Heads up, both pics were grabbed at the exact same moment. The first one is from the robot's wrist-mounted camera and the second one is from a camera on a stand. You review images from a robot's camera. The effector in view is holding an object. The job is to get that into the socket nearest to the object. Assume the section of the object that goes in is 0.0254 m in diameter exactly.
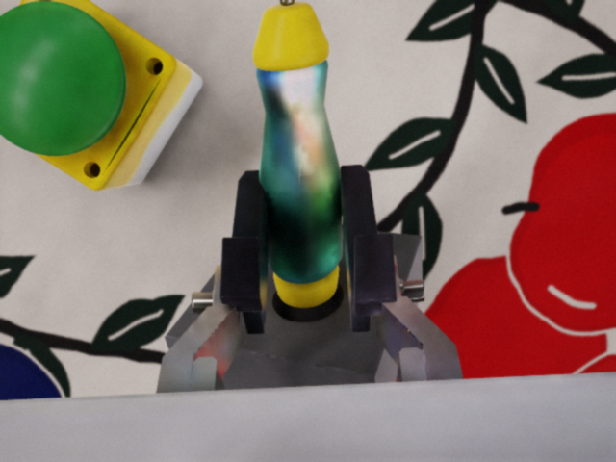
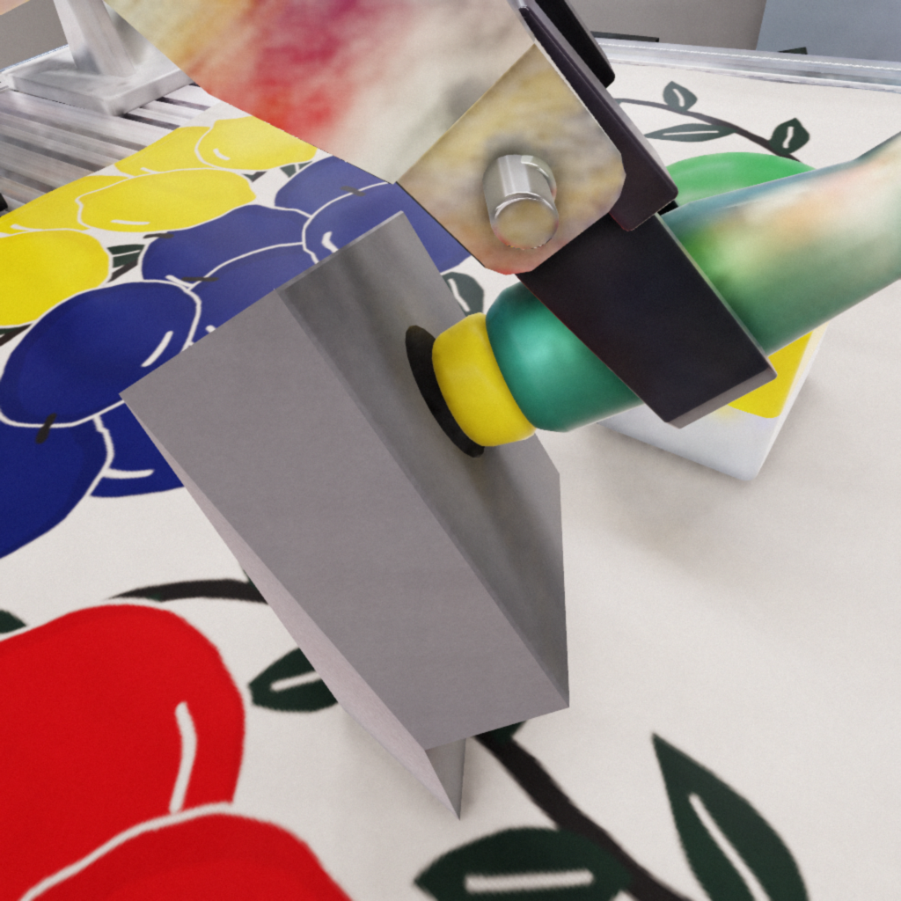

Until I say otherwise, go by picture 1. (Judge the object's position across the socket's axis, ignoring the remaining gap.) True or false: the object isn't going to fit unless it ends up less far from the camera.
True
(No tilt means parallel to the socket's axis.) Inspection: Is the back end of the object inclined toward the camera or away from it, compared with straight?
The back end is inclined 3° away from the camera.
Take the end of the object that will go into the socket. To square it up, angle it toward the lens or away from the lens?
Away from the lens
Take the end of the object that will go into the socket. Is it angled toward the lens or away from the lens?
Toward the lens
